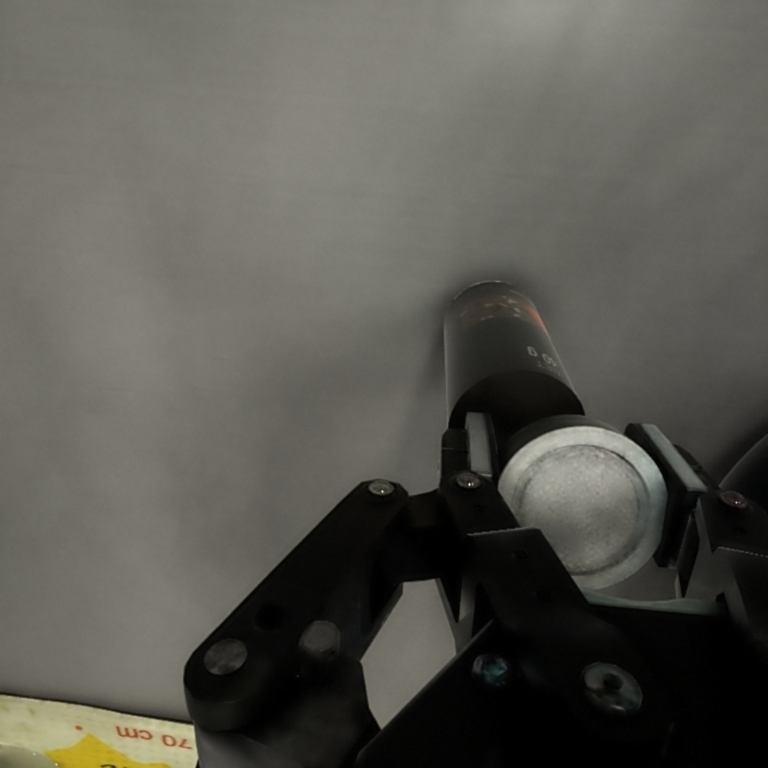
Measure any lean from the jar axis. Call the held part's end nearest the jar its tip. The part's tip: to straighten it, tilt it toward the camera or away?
Toward, by 16.1°.
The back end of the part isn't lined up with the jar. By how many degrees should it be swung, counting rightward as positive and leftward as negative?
-6.1°
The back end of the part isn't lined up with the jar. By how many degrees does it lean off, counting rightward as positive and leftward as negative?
+6.1°
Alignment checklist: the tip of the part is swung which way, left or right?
left
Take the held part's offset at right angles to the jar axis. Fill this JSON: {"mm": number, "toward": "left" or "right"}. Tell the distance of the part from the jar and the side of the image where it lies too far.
{"mm": 8.4, "toward": "right"}
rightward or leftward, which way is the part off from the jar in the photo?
rightward
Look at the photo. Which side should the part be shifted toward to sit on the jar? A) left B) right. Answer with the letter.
A
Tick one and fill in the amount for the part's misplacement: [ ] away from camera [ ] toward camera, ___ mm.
Away from camera, 4.9 mm
